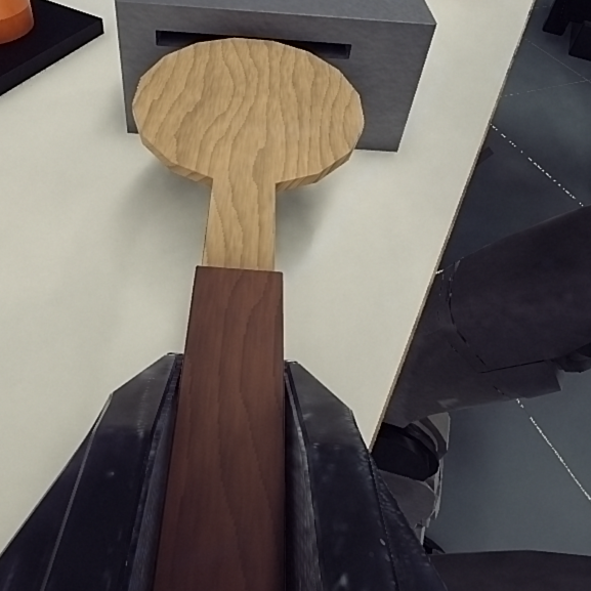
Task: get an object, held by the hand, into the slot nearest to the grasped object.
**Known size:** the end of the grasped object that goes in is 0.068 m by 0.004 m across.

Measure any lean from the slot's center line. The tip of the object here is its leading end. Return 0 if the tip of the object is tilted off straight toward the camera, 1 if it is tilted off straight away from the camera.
0
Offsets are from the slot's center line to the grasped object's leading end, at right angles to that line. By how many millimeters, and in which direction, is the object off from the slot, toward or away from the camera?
2.7 mm toward the camera
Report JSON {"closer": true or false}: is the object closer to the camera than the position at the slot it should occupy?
{"closer": true}
